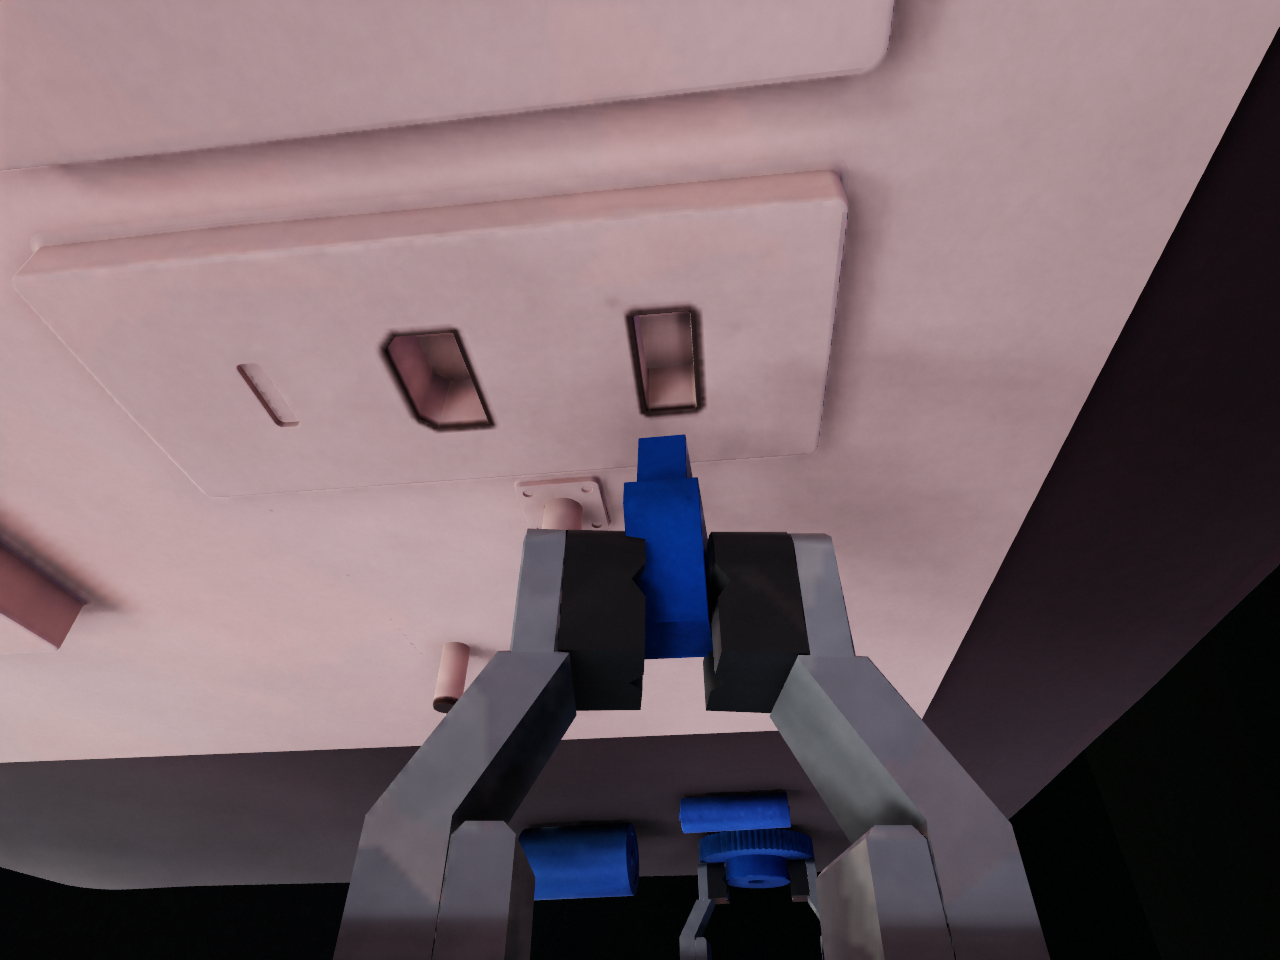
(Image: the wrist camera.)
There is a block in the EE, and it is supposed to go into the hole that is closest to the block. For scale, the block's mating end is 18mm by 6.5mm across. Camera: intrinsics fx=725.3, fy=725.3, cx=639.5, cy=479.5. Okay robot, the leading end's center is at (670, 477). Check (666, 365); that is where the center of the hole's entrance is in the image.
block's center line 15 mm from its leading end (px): (672, 566)
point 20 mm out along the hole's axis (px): (670, 461)
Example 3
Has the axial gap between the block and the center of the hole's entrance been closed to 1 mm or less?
no
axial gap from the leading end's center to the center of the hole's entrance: 0.0204 m
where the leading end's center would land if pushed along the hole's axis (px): (666, 379)
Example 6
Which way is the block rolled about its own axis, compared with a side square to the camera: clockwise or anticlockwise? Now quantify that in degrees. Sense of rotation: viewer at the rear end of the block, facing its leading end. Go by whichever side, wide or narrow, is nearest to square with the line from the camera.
anticlockwise, 6°
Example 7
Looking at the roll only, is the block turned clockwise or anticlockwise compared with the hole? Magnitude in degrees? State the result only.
anticlockwise, 3°
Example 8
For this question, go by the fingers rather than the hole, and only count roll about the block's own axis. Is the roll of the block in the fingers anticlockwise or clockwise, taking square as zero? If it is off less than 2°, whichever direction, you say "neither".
anticlockwise
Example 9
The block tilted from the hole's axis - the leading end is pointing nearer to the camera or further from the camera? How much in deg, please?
0°
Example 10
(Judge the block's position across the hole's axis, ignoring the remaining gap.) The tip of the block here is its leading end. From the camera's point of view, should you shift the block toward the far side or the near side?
The near side
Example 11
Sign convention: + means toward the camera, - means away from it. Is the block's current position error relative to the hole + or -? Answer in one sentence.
The error is -.
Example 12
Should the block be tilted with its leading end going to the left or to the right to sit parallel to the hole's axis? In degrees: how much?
left, 1°
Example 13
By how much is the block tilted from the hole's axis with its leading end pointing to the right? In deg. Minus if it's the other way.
+1
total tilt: 1°
